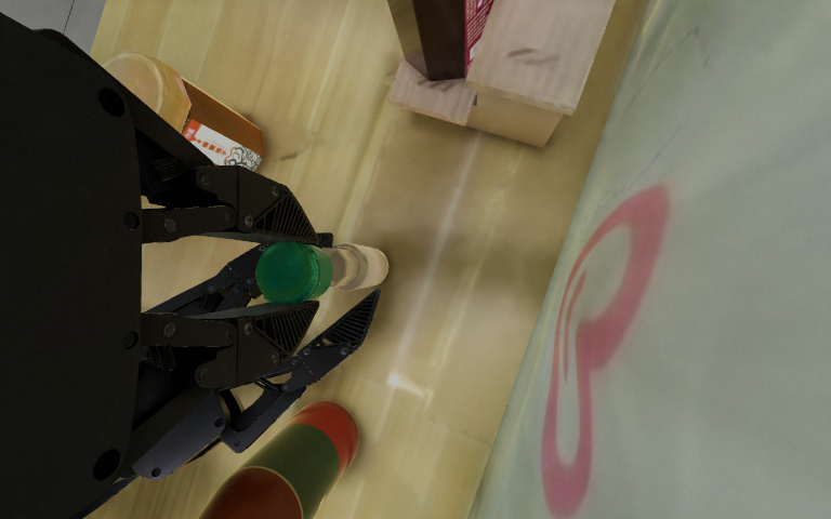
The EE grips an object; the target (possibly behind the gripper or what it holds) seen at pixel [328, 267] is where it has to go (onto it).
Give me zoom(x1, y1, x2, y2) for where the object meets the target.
zoom(250, 220, 370, 340)
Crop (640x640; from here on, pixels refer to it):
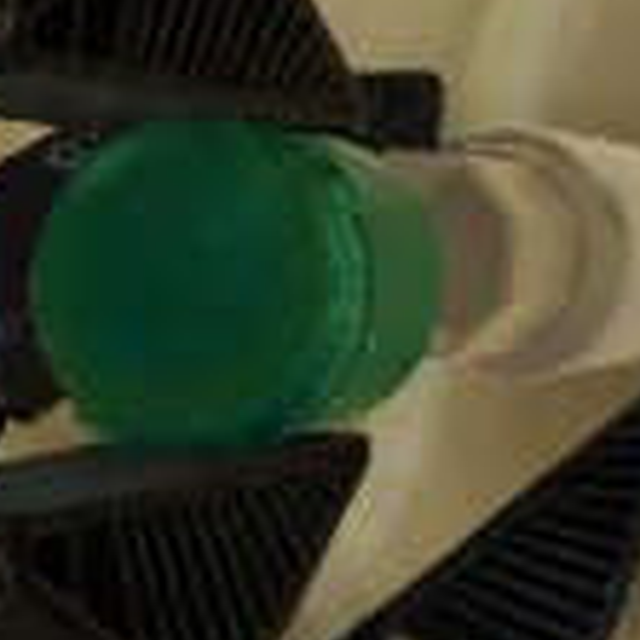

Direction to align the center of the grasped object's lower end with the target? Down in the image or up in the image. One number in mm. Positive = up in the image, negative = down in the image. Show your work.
Leading end at (305,282), target at (417,254)
Gap along the axis ≈ 25.5 mm
Pushed straight on, it lands at (400,279)
Its miss has a component of 25.0 px down in the image
Scale that way ≈ 7.86 px/mm
Offset = 25.0 / 7.86 = 3.2 mm
Answer: 3.2

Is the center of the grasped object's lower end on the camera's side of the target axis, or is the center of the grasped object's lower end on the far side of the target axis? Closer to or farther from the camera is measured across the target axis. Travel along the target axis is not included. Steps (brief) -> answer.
Leading end at (305,282), target at (417,254)
Gap along the axis ≈ 25.5 mm
Pushed straight on, it lands at (400,279)
Its miss has a component of 17.2 px away from the camera
Scale that way ≈ 7.44 px/mm
Offset = 17.2 / 7.44 = 2.3 mm
Answer: far side

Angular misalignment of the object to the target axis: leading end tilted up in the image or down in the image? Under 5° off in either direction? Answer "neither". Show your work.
Leading end at (305,282)
20 mm back along its center line: (216,285)
If it were straight, that would be at (212,285)
The difference has a component of 0.3 px down in the image
At about 9.79 px/mm, that's 0.3 / 9.79 = 0.0 mm
Its back end leans asin(0.0 / 20) = 0° that way
Answer: neither

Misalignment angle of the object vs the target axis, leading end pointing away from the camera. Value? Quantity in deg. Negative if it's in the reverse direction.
1

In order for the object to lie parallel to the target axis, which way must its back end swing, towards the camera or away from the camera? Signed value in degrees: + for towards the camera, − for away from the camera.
-1

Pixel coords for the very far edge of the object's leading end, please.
(166,284)

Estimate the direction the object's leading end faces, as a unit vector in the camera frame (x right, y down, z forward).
[0.13, 0.02, 0.99]
